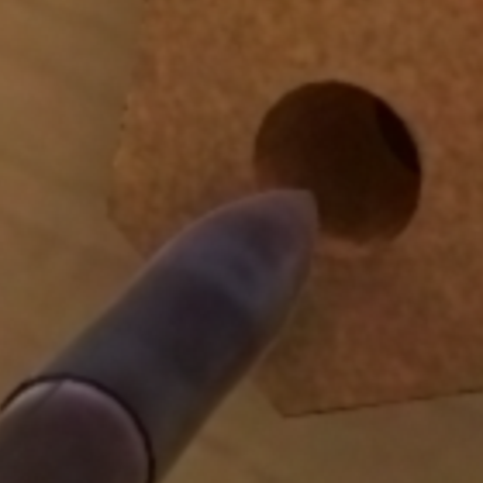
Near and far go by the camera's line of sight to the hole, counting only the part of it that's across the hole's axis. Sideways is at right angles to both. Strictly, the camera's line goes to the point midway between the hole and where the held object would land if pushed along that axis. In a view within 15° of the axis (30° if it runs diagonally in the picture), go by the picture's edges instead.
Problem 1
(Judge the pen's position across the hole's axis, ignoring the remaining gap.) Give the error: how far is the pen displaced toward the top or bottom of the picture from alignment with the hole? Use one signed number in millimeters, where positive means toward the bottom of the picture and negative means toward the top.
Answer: +1 mm

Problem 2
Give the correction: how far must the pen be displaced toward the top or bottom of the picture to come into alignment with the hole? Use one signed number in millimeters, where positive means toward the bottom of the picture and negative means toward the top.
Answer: -1 mm

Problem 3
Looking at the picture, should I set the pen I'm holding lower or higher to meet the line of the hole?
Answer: higher

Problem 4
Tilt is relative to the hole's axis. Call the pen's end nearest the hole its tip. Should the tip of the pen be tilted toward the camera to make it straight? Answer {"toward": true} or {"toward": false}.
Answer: {"toward": true}

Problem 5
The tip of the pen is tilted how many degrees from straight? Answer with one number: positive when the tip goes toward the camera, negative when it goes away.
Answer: -7°

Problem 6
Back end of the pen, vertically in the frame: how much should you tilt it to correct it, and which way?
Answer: 7°, up

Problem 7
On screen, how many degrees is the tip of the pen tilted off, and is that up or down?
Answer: 7°, up

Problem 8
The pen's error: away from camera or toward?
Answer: Away from the camera.

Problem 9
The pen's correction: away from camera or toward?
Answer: Toward the camera.
